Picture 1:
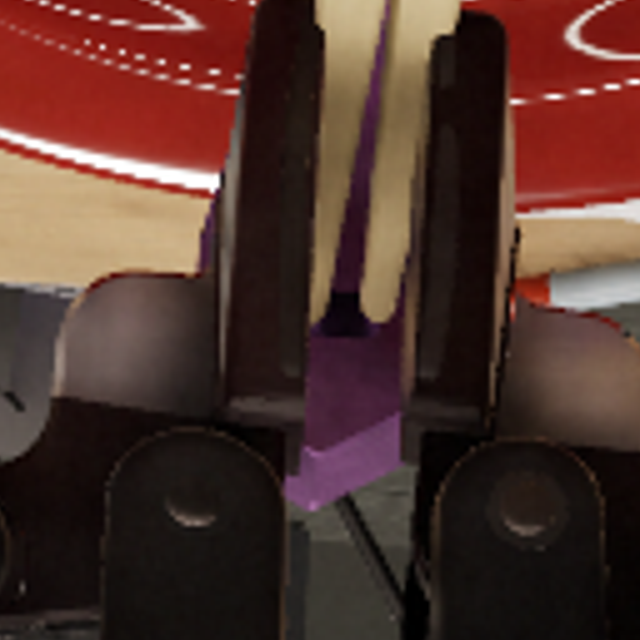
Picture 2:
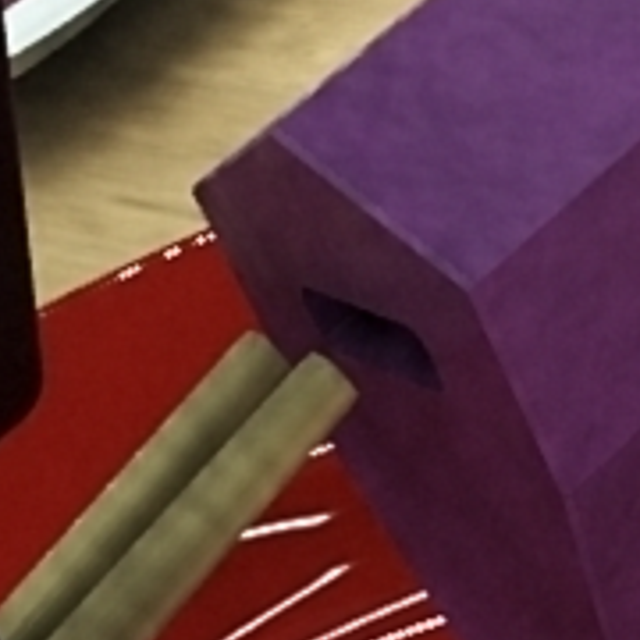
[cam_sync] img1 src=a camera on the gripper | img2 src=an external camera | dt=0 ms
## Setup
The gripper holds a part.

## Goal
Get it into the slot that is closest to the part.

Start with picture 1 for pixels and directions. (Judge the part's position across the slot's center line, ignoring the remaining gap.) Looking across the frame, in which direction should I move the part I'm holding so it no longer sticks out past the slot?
To the left.
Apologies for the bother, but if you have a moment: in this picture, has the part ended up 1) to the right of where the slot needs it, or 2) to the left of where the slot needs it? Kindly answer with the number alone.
1
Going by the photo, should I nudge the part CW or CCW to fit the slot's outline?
Nudge it 6.1° CW.
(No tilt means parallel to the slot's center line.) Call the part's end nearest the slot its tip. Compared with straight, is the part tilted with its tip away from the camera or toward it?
It's tilted with its tip toward the camera.
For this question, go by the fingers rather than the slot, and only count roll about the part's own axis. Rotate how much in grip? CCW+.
-7.4°
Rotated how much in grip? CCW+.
+7.4°
